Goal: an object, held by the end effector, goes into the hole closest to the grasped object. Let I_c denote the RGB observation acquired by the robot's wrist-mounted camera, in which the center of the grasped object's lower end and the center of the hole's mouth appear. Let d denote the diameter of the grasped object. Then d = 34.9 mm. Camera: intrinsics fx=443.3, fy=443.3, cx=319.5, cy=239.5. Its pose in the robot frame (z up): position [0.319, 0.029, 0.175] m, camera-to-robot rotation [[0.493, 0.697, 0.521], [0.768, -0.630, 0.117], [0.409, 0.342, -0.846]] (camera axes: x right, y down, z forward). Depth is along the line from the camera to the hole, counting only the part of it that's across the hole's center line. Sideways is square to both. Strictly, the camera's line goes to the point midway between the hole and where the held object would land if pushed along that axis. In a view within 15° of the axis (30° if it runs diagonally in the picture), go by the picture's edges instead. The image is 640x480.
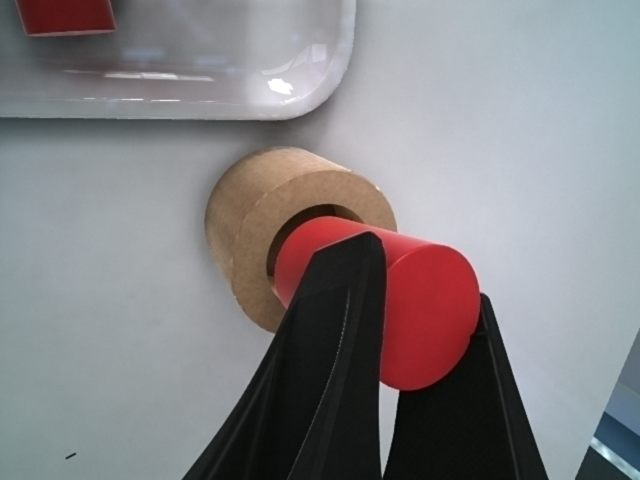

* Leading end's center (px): [323, 269]
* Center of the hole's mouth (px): [321, 258]
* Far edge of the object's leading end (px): [356, 298]
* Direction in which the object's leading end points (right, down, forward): [-0.47, -0.18, 0.86]
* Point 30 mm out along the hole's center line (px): [362, 297]
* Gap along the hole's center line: 12.6 mm
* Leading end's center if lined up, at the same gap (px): [336, 273]
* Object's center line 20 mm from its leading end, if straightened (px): [353, 297]
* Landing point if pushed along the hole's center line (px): [308, 255]
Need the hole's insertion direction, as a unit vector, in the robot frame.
[0.00, 0.00, -1.00]
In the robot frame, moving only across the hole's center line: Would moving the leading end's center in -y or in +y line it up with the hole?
+y
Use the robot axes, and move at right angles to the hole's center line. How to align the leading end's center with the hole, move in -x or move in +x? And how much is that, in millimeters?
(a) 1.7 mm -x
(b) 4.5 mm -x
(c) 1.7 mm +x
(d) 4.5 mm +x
d
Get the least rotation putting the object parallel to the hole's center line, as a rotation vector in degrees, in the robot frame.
[9, 5, 0]
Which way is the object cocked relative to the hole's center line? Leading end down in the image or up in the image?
Down
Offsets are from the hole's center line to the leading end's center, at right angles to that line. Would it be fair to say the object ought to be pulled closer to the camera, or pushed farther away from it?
pushed
